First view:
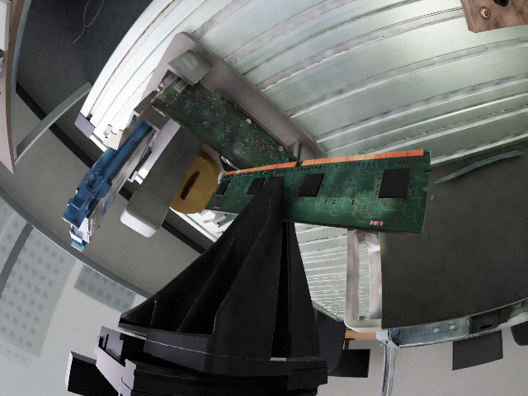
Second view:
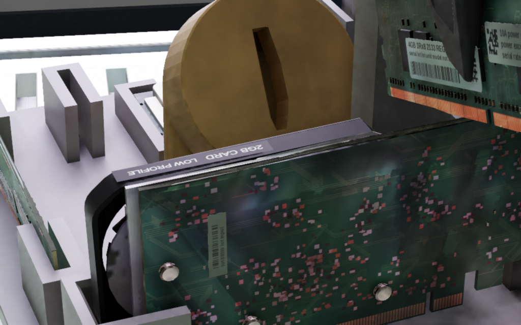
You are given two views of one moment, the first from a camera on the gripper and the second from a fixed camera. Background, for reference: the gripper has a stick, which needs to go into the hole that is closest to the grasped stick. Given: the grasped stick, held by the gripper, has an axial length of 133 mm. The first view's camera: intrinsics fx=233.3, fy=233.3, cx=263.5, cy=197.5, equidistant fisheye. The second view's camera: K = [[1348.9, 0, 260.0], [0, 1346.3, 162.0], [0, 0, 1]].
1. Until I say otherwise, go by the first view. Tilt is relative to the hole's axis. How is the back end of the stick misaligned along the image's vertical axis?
Tilted up

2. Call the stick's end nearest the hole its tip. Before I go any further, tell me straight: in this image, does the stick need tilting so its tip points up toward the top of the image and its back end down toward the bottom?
Yes

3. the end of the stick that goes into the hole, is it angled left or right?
left

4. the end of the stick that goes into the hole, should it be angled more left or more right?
right

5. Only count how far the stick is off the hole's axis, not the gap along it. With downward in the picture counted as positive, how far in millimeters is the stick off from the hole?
+1 mm

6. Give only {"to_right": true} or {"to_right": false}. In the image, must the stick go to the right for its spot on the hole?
{"to_right": false}
